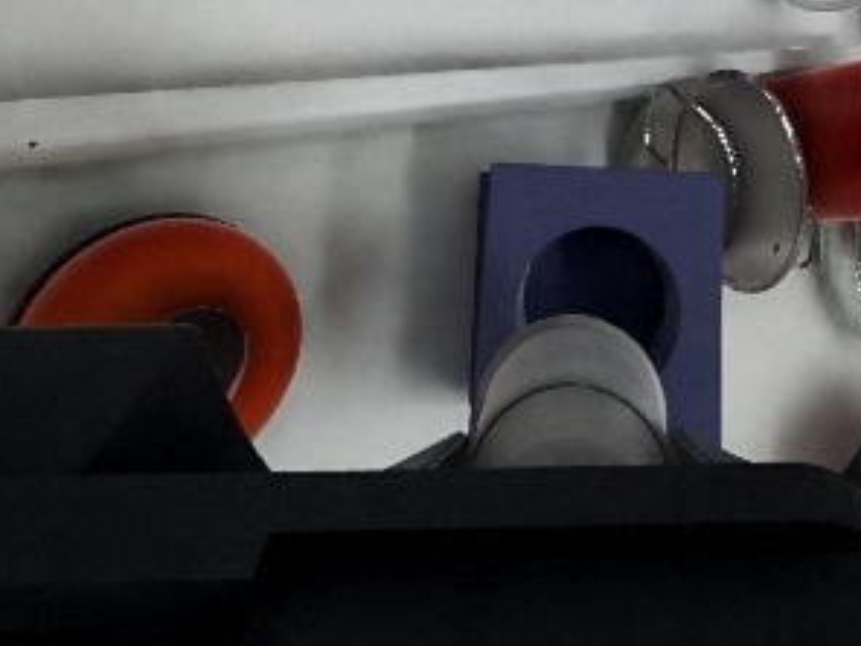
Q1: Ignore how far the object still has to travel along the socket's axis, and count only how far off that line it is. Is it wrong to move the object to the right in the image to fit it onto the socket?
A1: No

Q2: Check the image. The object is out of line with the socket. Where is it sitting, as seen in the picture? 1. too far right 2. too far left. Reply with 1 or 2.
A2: 2

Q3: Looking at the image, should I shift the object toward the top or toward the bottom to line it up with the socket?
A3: Shift it toward the top of the image.

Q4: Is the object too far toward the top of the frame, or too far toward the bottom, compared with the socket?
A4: Too far toward the bottom

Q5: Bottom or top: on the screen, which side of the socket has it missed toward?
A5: bottom
